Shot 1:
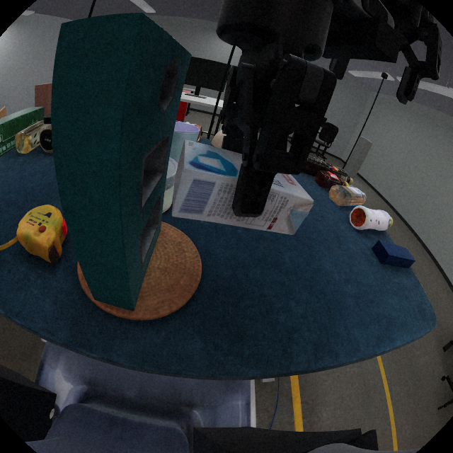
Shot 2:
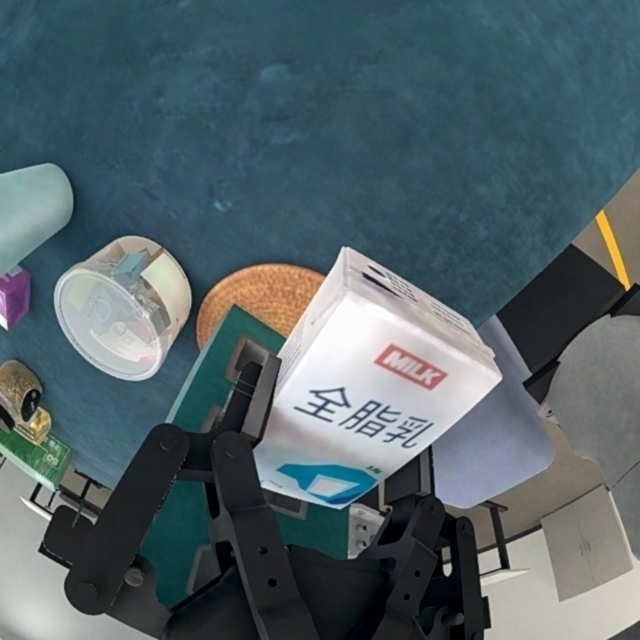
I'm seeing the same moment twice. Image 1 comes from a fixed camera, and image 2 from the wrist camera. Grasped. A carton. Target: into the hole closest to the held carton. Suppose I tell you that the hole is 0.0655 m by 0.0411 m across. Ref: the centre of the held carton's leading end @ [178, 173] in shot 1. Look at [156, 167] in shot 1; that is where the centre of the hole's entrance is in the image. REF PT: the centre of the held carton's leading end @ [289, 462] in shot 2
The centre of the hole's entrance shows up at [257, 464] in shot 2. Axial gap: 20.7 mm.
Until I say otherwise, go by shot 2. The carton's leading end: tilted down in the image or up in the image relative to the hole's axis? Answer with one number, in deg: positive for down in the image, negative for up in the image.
10
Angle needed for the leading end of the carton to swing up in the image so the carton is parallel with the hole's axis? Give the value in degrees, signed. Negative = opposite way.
10
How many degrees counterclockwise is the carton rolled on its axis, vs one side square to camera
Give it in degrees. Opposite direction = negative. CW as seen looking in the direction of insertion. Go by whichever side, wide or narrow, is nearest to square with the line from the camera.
29
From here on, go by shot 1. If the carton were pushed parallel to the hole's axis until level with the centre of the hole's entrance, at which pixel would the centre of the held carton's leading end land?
[153, 168]
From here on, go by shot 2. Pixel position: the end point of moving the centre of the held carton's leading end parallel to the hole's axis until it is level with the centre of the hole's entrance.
[269, 474]
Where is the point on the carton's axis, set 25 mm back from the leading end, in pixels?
[312, 439]
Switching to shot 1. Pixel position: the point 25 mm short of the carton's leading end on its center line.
[207, 179]
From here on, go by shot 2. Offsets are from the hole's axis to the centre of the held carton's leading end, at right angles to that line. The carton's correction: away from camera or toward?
Toward the camera.
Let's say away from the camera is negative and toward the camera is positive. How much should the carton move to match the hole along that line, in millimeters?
+3 mm
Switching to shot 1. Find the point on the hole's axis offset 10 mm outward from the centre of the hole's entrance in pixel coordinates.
[167, 169]
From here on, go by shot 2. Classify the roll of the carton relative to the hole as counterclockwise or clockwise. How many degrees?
1° clockwise
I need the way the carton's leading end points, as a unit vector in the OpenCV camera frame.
[-0.49, 0.74, 0.47]
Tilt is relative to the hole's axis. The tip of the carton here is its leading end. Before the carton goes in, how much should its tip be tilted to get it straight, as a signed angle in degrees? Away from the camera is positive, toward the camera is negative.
-4°
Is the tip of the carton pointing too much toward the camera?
No
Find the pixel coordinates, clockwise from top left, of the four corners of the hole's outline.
[217, 410], [307, 456], [300, 515], [195, 470]
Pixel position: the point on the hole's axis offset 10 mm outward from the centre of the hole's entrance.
[266, 458]
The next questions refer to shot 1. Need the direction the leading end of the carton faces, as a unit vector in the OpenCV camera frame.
[-0.93, -0.14, -0.34]
